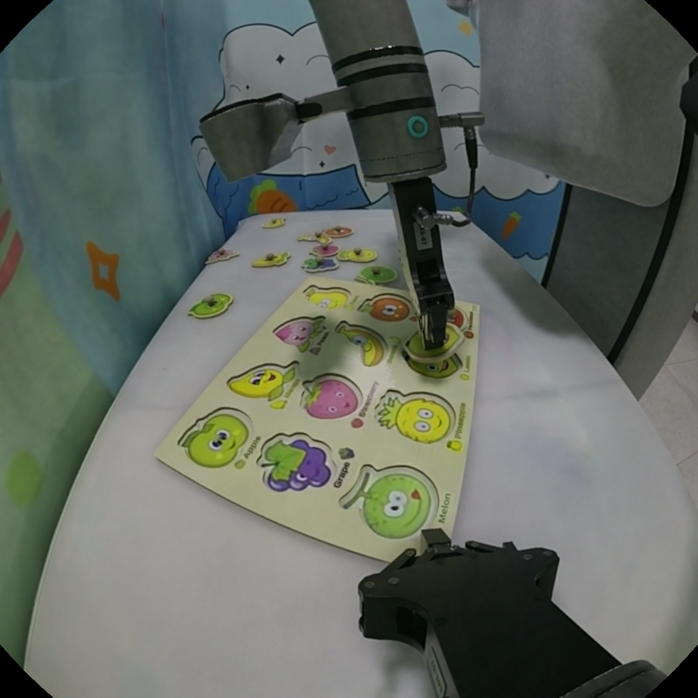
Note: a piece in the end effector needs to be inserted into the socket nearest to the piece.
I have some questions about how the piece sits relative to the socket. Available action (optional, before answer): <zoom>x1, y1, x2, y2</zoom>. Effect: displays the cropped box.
<zoom>360, 320, 470, 430</zoom>
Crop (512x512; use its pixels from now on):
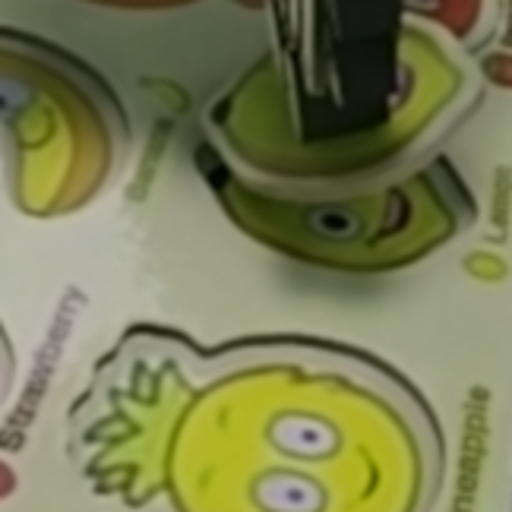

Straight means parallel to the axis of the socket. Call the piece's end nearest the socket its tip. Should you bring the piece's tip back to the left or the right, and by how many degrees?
The left, 23.8°

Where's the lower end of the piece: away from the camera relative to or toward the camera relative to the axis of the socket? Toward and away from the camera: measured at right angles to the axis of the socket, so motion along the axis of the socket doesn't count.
Away

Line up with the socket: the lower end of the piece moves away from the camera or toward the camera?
Toward
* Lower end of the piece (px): [344, 109]
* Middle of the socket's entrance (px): [337, 181]
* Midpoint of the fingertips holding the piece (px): [333, 96]
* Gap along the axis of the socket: 16 mm
